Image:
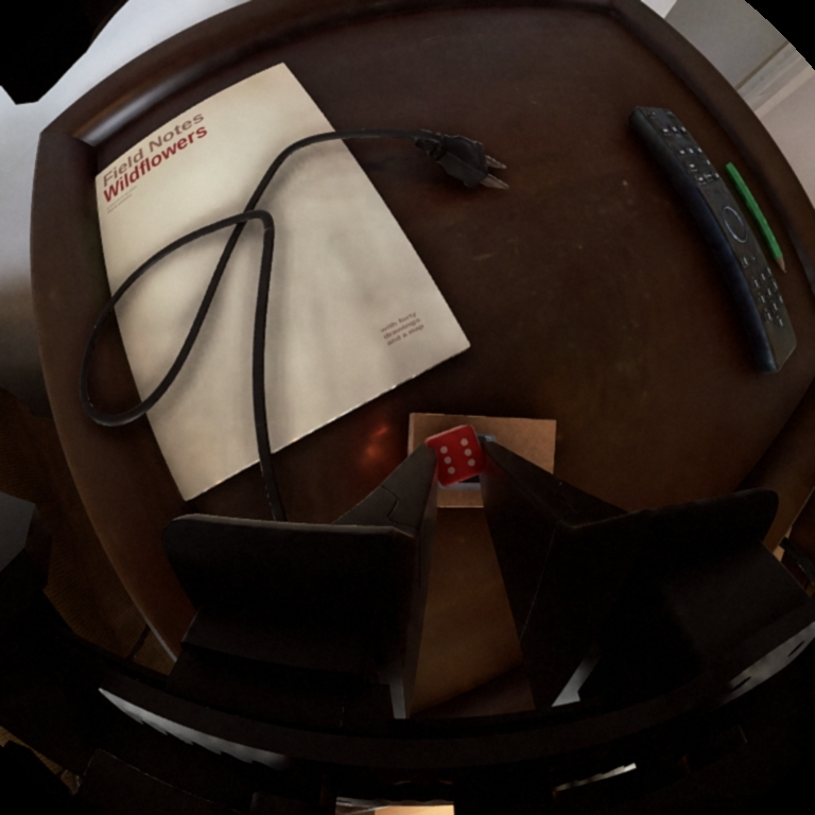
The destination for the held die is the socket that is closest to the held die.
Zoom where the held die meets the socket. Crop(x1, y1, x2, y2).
crop(360, 370, 530, 540)
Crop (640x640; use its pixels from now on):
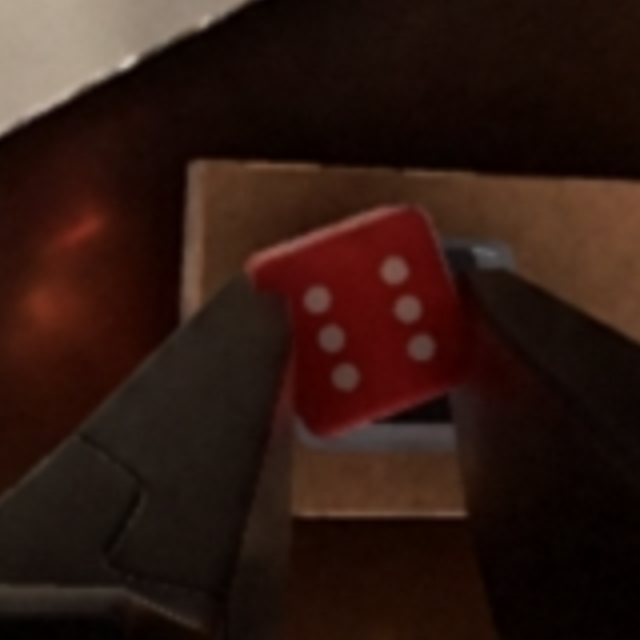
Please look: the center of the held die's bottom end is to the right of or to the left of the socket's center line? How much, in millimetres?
Left, 5.6 mm
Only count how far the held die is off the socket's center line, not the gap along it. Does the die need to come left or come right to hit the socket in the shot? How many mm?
Right, 5.6 mm
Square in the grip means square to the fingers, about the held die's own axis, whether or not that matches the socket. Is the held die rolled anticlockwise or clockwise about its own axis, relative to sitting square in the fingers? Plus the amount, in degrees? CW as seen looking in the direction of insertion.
Anticlockwise, 20 deg
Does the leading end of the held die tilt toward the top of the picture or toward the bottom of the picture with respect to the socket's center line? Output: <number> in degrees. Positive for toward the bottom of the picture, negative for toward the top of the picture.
1
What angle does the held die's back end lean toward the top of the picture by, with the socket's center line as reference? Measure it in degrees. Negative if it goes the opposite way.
1
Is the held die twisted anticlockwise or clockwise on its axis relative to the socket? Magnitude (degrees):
Anticlockwise, 23 deg
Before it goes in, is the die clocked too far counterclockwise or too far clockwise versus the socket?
counterclockwise
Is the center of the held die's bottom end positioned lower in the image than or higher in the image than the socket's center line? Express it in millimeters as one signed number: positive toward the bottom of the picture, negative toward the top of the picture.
-3.1
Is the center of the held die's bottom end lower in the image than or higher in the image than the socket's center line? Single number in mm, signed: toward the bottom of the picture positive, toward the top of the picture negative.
-3.1
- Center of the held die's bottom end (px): x=345, y=310
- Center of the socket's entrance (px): x=407, y=344
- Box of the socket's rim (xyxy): [304, 242, 506, 442]
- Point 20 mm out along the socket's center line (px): x=469, y=377
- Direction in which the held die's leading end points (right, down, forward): [-0.01, 0.05, 1.00]
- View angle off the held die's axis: 8 deg
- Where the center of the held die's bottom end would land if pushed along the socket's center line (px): x=342, y=309
